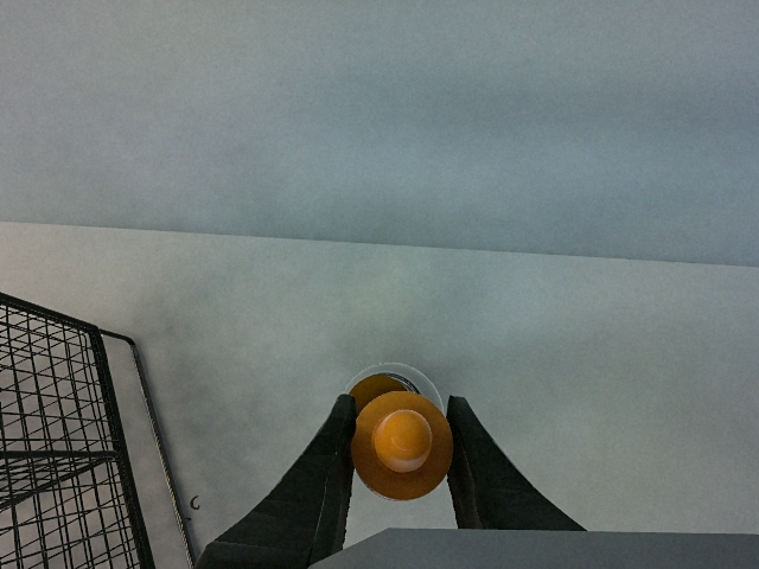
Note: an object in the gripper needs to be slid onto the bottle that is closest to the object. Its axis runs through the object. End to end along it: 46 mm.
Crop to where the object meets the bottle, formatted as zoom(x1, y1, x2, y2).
zoom(230, 289, 510, 569)
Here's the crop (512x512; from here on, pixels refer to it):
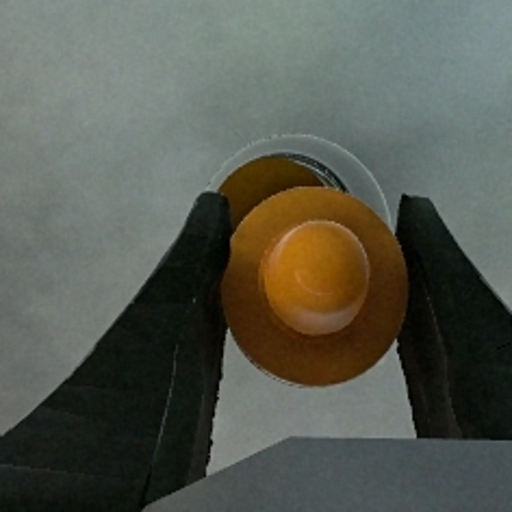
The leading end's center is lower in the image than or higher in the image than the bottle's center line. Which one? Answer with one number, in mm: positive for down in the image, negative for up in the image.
+11.9
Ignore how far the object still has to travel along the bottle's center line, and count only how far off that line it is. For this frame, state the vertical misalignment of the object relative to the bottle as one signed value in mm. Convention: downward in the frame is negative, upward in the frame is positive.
-11.9 mm
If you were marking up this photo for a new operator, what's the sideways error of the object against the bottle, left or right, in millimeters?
Right, 7.7 mm
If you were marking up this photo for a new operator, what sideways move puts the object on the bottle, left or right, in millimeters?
Left, 7.7 mm
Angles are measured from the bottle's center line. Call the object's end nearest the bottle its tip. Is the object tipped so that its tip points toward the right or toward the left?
Its tip points toward the left.
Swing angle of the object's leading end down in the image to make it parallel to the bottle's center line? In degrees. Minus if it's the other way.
-6
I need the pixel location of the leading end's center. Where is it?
x=310, y=289
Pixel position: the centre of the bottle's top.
x=271, y=222
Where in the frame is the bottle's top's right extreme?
x=337, y=222
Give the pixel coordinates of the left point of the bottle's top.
x=207, y=223
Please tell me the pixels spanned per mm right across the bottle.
5.1
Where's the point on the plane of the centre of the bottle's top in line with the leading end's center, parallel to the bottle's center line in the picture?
x=311, y=287
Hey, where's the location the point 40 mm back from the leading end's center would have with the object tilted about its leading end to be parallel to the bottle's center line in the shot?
x=298, y=301
